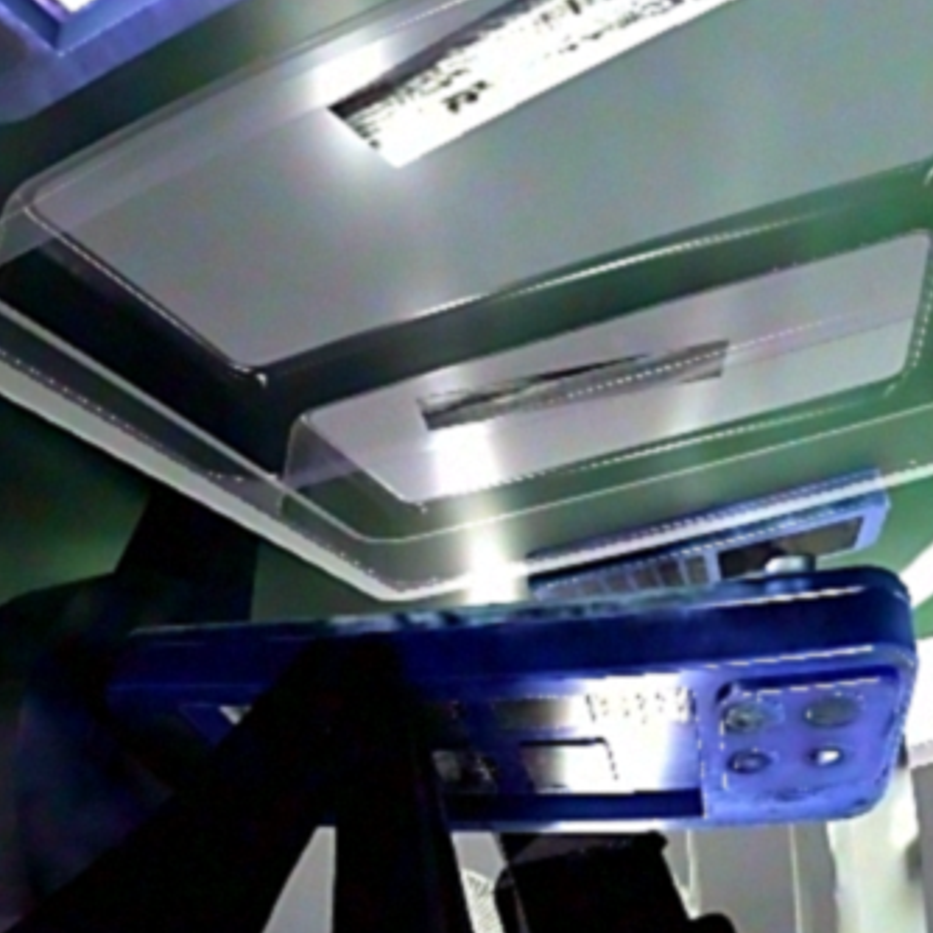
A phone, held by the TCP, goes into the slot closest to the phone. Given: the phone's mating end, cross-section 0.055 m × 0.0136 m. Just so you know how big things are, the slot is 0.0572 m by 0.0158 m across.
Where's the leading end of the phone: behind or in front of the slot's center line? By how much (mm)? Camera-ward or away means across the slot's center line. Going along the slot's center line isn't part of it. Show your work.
Leading end at (173, 734), slot at (174, 791)
Gap along the axis ≈ 2.3 mm
Pushed straight in, it lands at (163, 735)
Its miss has a component of 6.5 px toward the viewer
Scale that way ≈ 2.82 px/mm
Offset = 6.5 / 2.82 = 2.3 mm
So: 2.3 mm in front
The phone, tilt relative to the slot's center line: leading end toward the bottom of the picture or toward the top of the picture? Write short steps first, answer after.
Leading end at (173, 734)
50 mm back along its center line: (417, 735)
If it were straight, that would be at (418, 701)
The difference has a component of 33.0 px toward the bottom of the picture
At about 5.88 px/mm, that's 33.0 / 5.88 = 5.6 mm
Its tail end leans asin(5.6 / 50) = 6° that way, so its leading end points toward the top of the picture
So: up
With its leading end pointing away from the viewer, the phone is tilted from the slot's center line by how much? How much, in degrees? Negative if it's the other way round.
+2
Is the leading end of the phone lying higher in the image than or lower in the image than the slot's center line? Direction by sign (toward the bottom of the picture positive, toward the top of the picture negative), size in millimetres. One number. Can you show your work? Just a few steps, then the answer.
Leading end at (173, 734), slot at (174, 791)
Gap along the axis ≈ 2.3 mm
Pushed straight in, it lands at (163, 735)
Its miss has a component of 57.1 px toward the top of the picture
Scale that way ≈ 5.03 px/mm
Offset = 57.1 / 5.03 = 11.4 mm
So: -11.4
